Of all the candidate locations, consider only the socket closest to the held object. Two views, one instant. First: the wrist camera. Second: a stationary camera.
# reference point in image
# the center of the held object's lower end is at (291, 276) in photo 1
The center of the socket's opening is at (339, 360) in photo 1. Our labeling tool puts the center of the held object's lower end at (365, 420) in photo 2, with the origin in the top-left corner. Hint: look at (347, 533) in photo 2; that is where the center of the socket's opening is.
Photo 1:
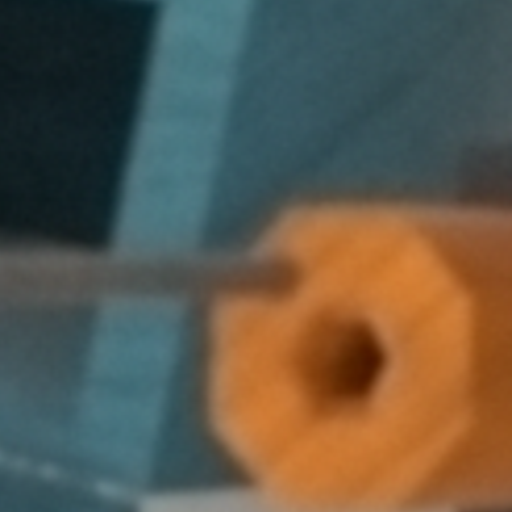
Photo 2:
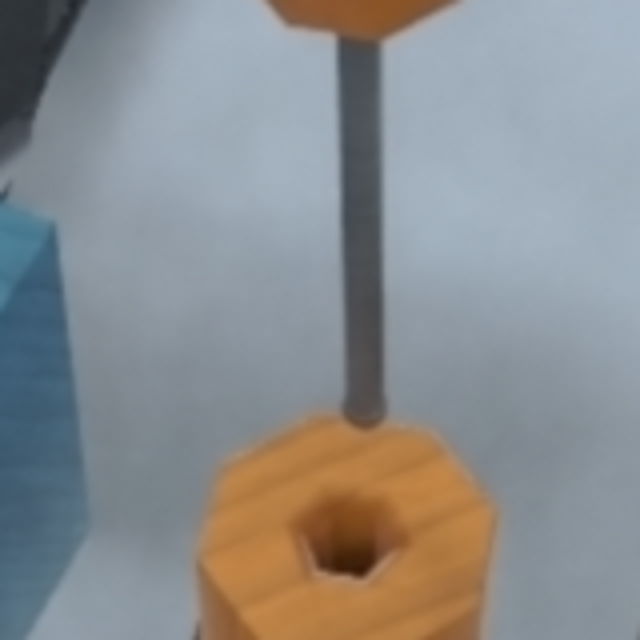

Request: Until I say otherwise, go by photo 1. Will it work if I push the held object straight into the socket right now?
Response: No. Shift the held object 6.0 mm down in the image. Then slide it straight in.
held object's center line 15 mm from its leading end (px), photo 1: (162, 277)
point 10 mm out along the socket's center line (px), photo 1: (261, 362)
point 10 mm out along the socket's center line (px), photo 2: (349, 457)
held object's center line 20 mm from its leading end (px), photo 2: (362, 252)
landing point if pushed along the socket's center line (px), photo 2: (363, 470)
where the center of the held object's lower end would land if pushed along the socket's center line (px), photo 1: (342, 277)

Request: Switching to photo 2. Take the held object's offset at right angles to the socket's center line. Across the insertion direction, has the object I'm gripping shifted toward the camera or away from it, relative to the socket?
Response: It has shifted away from the camera.
